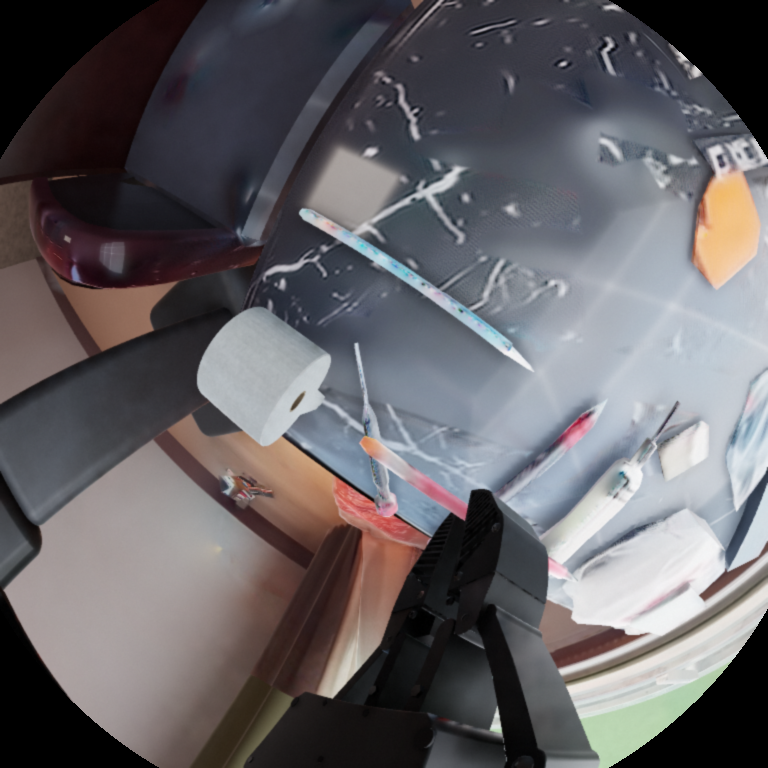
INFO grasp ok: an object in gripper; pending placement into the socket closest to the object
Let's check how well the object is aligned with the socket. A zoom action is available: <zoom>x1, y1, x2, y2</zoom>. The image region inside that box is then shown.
<zoom>270, 350, 420, 500</zoom>
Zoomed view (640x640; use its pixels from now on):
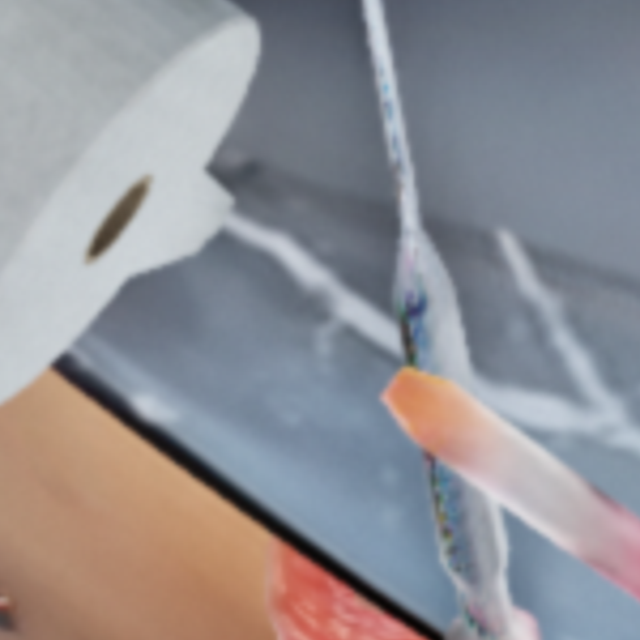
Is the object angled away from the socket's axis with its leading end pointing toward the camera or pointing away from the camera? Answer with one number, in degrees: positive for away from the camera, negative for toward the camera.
0
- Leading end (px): x=393, y=381
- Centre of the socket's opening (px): x=118, y=220
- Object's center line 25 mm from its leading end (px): x=582, y=519
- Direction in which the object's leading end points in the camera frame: [-0.80, -0.60, 0.01]
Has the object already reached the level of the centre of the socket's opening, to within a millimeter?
No
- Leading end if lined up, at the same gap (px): x=373, y=408
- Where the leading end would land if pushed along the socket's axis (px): x=134, y=192
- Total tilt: 1°
